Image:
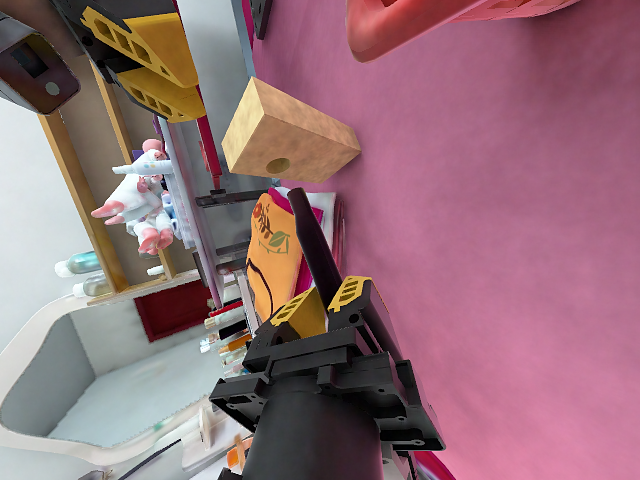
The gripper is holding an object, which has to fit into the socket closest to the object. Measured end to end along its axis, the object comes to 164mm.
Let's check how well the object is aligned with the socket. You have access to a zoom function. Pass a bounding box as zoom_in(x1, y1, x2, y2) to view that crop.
zoom_in(210, 150, 350, 290)
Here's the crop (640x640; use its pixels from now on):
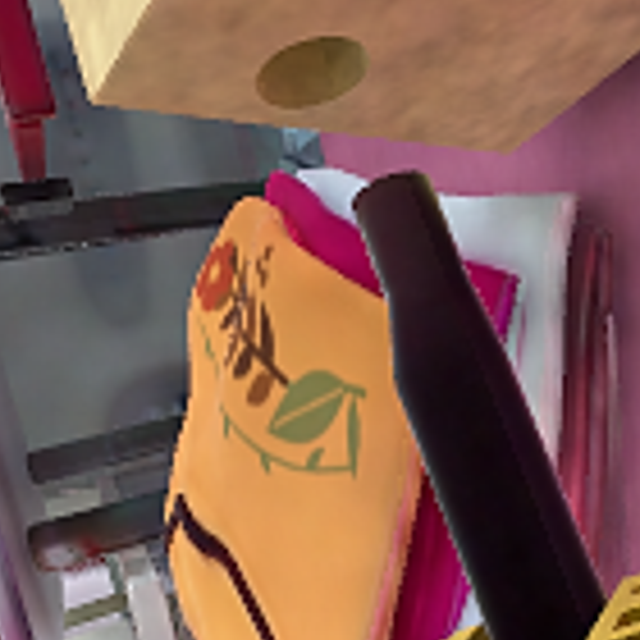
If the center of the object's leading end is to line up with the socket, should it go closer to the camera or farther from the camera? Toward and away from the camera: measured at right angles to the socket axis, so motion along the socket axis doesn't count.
Closer
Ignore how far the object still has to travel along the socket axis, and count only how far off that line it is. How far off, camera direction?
7.0 mm too far from the camera.
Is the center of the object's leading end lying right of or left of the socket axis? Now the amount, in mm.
7.4 mm right
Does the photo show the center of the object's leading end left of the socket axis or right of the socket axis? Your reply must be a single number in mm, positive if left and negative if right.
-7.4
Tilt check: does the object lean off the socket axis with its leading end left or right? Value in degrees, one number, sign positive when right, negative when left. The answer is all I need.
-1
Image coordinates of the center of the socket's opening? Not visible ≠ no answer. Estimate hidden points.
[313, 74]
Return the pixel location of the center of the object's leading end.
[389, 189]
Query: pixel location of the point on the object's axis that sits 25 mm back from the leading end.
[428, 299]
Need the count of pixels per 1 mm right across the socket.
4.9
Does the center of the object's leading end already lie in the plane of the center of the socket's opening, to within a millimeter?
No
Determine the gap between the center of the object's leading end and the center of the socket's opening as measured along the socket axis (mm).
25.3
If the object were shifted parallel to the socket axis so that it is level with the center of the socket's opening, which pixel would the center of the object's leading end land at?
[353, 81]
